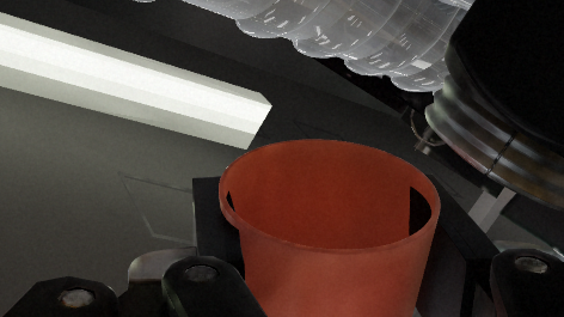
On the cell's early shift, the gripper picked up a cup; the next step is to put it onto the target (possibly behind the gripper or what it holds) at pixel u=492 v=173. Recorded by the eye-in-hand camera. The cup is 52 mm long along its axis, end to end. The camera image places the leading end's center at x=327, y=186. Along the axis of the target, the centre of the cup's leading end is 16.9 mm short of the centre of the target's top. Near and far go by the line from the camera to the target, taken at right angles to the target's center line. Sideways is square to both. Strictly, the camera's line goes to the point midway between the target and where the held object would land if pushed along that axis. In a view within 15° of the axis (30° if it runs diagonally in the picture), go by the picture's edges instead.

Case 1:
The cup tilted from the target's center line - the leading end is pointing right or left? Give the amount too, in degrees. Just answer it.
left, 23°

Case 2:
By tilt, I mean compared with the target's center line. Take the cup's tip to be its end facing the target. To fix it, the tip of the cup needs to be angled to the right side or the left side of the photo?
It needs to be angled to the right side.

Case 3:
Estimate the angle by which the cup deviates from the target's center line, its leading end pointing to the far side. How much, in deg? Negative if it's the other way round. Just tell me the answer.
-17

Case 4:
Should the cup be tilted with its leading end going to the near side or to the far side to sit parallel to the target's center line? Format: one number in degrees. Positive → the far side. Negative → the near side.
+17

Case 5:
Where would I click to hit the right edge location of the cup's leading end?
x=439, y=215

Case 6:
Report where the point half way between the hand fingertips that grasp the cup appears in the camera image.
x=308, y=216

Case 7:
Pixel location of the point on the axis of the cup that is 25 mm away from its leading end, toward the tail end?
x=320, y=296

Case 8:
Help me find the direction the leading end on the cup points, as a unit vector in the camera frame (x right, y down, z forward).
[-0.02, -0.91, -0.40]

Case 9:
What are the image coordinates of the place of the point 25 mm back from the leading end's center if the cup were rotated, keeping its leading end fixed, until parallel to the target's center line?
x=262, y=289

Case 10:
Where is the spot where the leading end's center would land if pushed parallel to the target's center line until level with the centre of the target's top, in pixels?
x=376, y=110

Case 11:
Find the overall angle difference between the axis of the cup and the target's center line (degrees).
28°
